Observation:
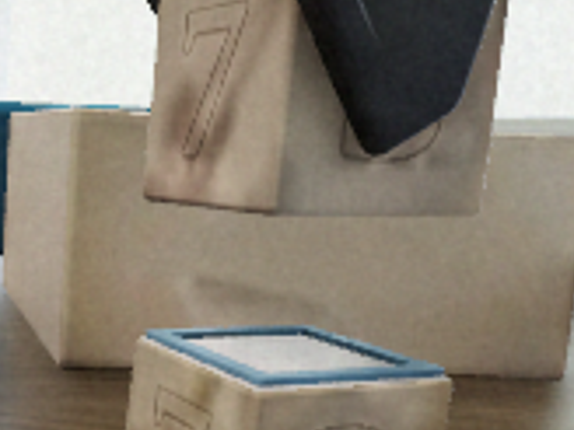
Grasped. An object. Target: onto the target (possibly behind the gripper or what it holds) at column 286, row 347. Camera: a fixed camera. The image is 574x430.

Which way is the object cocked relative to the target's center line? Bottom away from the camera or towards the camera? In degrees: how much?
0°

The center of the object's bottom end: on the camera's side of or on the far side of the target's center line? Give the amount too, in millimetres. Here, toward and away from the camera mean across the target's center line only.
Hard to tell from this view: probably between 2.0 mm to the camera's side and 8.0 mm to the far side. A closer look or another angle would help.

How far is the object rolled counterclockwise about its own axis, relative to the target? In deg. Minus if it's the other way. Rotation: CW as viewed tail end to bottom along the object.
+1

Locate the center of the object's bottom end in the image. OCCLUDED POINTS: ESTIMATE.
(301, 208)

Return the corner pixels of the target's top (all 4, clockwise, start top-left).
(137, 328), (306, 324), (455, 369), (259, 379)

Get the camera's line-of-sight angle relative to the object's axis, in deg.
87°

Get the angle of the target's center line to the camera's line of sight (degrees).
79°

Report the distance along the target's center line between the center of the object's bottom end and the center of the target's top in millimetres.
17.9 mm

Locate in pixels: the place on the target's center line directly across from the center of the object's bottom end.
(299, 207)

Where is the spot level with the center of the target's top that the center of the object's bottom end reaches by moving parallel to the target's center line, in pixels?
(288, 347)

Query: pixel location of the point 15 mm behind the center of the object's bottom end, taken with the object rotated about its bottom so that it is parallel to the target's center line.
(312, 86)
